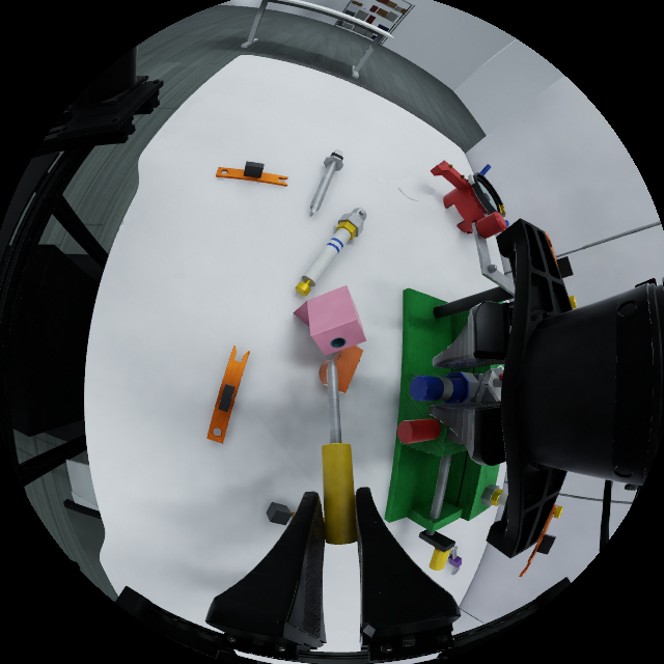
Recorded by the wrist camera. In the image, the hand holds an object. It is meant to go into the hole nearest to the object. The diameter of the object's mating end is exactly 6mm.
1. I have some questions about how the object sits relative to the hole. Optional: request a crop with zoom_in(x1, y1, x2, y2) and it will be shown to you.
zoom_in(250, 330, 360, 440)
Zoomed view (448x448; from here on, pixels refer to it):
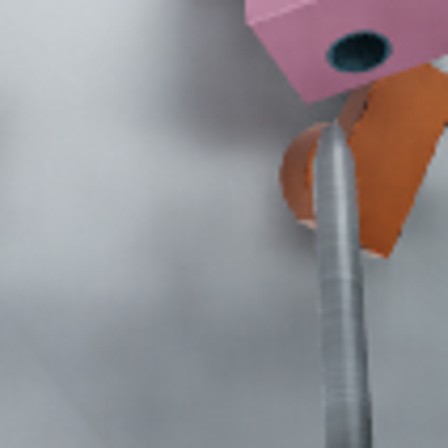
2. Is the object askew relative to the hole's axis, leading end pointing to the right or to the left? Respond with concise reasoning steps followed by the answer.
Leading end at (331,126)
30 mm back along its center line: (342,318)
If it were straight, that would be at (364,310)
The difference has a component of 23.4 px to the left
At about 7.61 px/mm, that's 23.4 / 7.61 = 3.1 mm
Its tail end leans asin(3.1 / 30) = 6° that way, so its leading end points to the right
Answer: right
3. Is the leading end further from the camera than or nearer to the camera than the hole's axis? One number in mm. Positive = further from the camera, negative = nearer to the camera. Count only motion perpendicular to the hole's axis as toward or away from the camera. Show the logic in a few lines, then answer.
Leading end at (331,126), hole at (359,52)
Gap along the axis ≈ 9.3 mm
Pushed straight in, it lands at (323,77)
Its miss has a component of 17.8 px further from the camera
Scale that way ≈ 4.08 px/mm
Offset = 17.8 / 4.08 = 4.4 mm
Answer: 4.4
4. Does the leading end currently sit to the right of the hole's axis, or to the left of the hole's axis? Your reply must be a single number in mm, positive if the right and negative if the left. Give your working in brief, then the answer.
Leading end at (331,126), hole at (359,52)
Gap along the axis ≈ 9.3 mm
Pushed straight in, it lands at (323,77)
Its miss has a component of 40.2 px to the left
Scale that way ≈ 6.6 px/mm
Offset = 40.2 / 6.6 = 6.1 mm
Answer: -6.1
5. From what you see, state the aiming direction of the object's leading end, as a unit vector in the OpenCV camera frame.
[-0.05, -0.79, 0.62]
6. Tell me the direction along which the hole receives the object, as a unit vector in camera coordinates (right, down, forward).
[-0.14, -0.73, 0.66]
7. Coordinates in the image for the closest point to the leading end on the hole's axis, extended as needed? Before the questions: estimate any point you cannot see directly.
(369,101)
